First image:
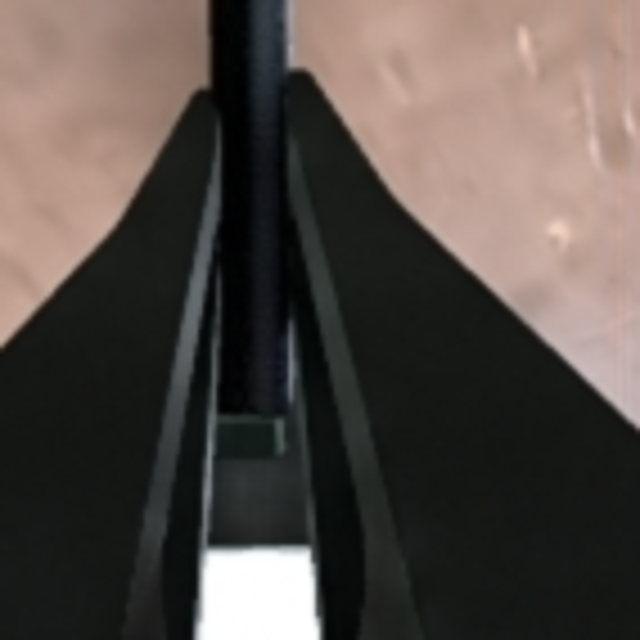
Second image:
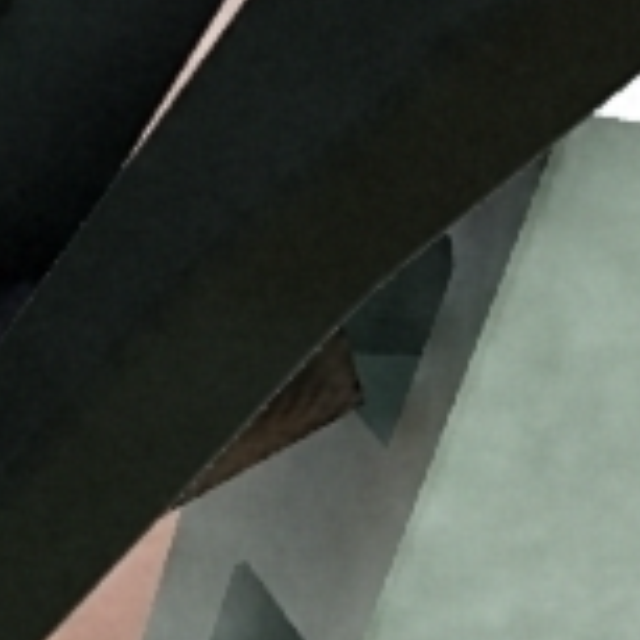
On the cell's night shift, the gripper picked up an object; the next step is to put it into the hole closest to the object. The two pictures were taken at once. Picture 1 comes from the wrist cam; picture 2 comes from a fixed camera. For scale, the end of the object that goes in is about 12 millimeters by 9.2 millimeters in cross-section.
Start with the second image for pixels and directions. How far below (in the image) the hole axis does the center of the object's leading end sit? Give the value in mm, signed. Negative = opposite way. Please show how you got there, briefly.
Leading end at [305, 284], hole at [378, 303]
Gap along the axis ≈ 3.9 mm
Pushed straight in, it lands at [365, 288]
Its miss has a component of 14.5 px up in the image
Scale that way ≈ 18.06 px/mm
Offset = 14.5 / 18.06 = 0.8 mm
Final answer: -0.8
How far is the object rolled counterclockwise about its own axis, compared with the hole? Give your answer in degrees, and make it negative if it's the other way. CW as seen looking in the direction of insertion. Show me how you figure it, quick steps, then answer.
Across its leading end, its midline runs from [264, 232] to [347, 338]
Matched to the hole, that would run from [267, 241] to [344, 330]
So it's rolled about 9° clockwise
Final answer: -9
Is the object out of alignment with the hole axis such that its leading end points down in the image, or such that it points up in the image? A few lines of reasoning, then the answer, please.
Leading end at [305, 284]
10 mm back along its center line: [137, 370]
If it were straight, that would be at [130, 274]
The difference has a component of 96.6 px down in the image
At about 19.62 px/mm, that's 96.6 / 19.62 = 4.9 mm
Its rear end leans asin(4.9 / 10) = 29° that way, so its leading end points up in the image
Final answer: Up
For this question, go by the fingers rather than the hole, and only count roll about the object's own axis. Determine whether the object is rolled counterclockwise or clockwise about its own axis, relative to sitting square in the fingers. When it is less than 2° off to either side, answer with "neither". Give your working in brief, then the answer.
Across its leading end, its midline runs from [264, 232] to [347, 338]
Square in the fingers, that would run from [267, 239] to [345, 332]
So it's rolled about 7° clockwise
Final answer: Clockwise
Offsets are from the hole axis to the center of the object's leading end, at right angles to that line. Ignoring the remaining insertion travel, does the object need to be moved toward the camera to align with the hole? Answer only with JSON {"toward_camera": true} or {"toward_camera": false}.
{"toward_camera": true}
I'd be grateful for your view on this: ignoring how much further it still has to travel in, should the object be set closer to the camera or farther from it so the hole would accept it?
closer
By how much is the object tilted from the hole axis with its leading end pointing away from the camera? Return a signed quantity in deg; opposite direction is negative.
-19
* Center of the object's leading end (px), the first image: [254, 390]
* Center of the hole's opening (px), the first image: [242, 406]
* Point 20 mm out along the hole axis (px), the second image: [18, 285]
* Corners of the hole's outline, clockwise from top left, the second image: [368, 155], [461, 247], [387, 450], [304, 352]
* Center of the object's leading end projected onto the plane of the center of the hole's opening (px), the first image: [254, 406]
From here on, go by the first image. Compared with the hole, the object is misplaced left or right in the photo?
Right
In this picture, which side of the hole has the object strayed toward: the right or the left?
It has strayed toward the right.
